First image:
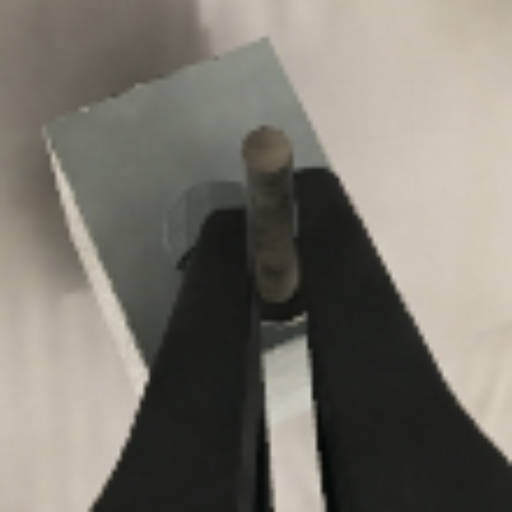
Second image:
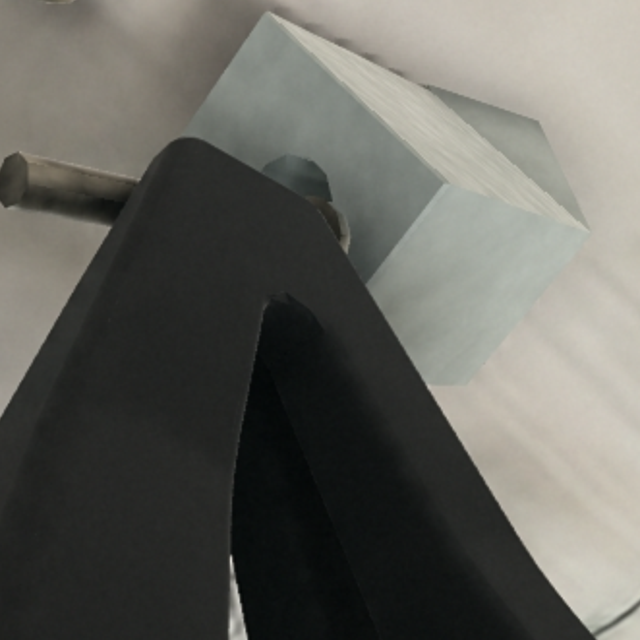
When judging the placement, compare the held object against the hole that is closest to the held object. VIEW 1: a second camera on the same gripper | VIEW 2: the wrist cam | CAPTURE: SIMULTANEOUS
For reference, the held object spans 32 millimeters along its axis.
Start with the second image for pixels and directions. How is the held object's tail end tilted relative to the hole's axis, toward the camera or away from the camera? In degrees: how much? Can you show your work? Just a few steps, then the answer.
Leading end at (324, 242)
30 mm back along its center line: (43, 186)
If it were straight, that would be at (62, 187)
The difference has a component of 19.5 px away from the camera
At about 9.73 px/mm, that's 19.5 / 9.73 = 2.0 mm
Its tail end leans asin(2.0 / 30) = 4° that way, so its leading end points toward the camera
Answer: Away, 4°

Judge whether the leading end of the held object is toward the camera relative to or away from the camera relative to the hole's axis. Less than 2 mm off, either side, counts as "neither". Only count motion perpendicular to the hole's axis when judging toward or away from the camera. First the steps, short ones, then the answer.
The second image: leading end at (324, 242), hole at (287, 207)
The first image: leading end at (276, 291), hole at (219, 232)
Let g be the gap along the axis, d the offset away from the second image's camera, and s the offset downward in the second image
s ≈ 2.4 mm
In the second image it looks -4.0 mm out along the axis: 0.62 g + 0.78 d - 0.02 s = -4.0
In the first image it looks 5.2 mm across the axis (right is positive): -0.8 d - 0.6 s = 5.2
Solving: g = 4.1 mm, d = -8.3 mm
Answer: Toward

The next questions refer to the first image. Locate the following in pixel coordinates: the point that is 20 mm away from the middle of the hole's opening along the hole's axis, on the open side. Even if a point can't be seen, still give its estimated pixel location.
(220, 156)

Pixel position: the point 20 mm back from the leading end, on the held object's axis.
(271, 211)

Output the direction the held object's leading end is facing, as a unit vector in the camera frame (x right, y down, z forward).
[0.07, 0.43, 0.90]

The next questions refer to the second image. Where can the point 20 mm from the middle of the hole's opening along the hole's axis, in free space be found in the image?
(139, 171)

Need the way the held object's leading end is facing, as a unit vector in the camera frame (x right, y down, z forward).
[0.61, 0.17, 0.77]

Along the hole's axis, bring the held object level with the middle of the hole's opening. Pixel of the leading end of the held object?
(350, 247)

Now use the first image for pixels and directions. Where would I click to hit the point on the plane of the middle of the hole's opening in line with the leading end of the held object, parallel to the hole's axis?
(275, 304)

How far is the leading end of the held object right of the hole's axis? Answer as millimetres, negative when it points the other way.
5.6

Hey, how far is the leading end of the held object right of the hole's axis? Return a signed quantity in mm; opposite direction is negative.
5.6
